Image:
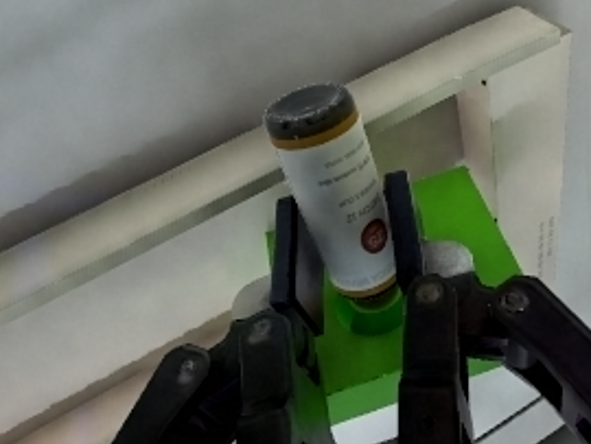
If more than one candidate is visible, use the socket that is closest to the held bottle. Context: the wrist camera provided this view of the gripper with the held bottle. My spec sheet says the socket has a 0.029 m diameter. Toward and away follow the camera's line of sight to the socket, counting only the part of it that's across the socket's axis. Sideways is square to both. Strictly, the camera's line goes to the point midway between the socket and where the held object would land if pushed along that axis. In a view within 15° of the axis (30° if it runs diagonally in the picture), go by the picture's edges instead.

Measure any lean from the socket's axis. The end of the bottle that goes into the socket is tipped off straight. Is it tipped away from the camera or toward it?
toward

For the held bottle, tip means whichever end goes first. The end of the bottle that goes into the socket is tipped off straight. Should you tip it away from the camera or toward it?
away

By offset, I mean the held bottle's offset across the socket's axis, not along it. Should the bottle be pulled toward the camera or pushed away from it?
pushed
